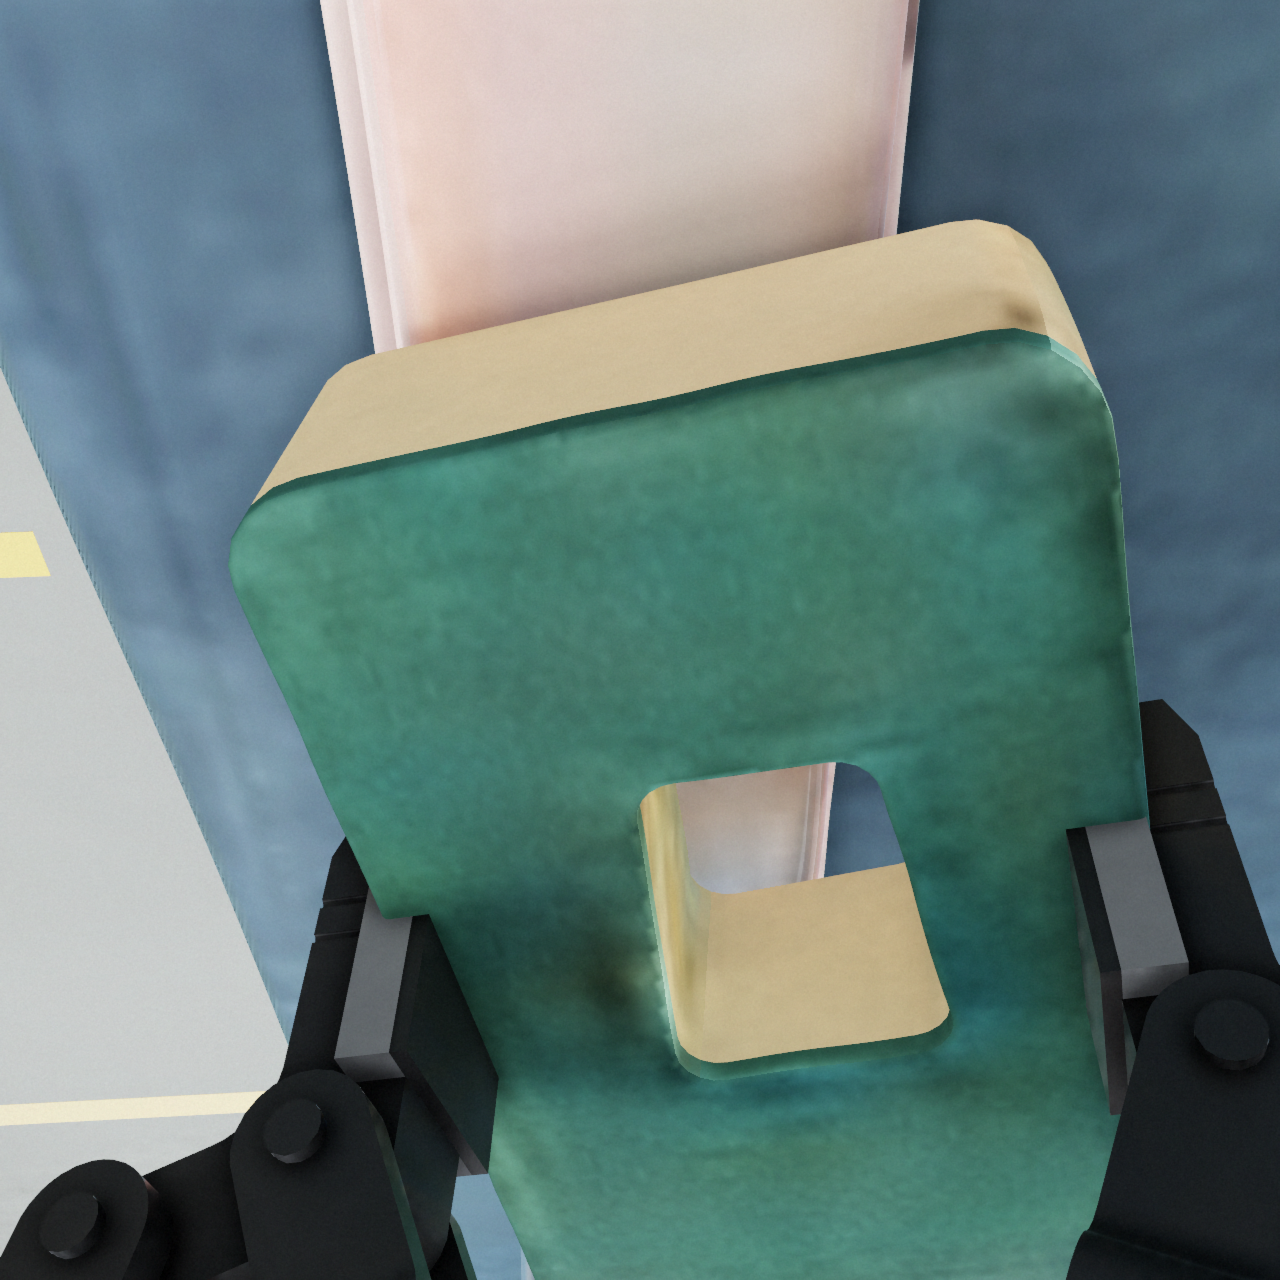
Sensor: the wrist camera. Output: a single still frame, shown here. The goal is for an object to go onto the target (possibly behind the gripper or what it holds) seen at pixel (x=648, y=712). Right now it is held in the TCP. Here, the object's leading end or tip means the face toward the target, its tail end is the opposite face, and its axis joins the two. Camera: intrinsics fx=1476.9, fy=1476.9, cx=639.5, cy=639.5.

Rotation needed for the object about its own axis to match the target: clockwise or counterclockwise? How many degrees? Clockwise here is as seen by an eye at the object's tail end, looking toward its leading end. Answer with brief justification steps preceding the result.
Across its leading end, its midline runs from (458, 807) to (1094, 707)
Matched to the target, that would run from (443, 749) to (1092, 771)
So it's rolled about 14° counterclockwise
Answer: clockwise, 14 deg
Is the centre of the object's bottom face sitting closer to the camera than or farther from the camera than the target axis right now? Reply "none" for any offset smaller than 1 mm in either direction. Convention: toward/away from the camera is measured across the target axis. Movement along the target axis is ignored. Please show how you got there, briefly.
Leading end at (763, 760), target at (648, 712)
Gap along the axis ≈ 12.8 mm
Pushed straight on, it lands at (749, 677)
Its miss has a component of 22.1 px closer to the camera
Scale that way ≈ 6.15 px/mm
Offset = 22.1 / 6.15 = 3.6 mm
Answer: closer
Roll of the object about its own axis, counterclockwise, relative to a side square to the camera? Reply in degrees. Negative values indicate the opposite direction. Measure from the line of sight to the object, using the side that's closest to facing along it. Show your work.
Across its leading end, its midline runs from (458, 807) to (1094, 707)
Square to the camera, that would run from (444, 756) to (1093, 763)
So it's rolled about 12° counterclockwise
Answer: 12
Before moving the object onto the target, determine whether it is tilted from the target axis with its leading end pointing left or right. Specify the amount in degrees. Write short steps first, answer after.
Leading end at (763, 760)
20 mm back along its center line: (762, 887)
If it were straight, that would be at (787, 910)
The difference has a component of 23.0 px left
At about 10.31 px/mm, that's 23.0 / 10.31 = 2.2 mm
Its tail end leans asin(2.2 / 20) = 6° that way, so its leading end points right
Answer: right, 6 deg
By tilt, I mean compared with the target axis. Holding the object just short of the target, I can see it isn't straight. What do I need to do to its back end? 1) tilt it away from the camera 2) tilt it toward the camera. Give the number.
1
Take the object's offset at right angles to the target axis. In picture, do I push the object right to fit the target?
No
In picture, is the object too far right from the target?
Yes
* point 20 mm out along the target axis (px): (660, 846)
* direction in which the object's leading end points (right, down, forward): [0.07, -0.55, 0.84]
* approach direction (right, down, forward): [-0.06, -0.67, 0.74]
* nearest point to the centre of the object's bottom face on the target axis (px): (655, 795)
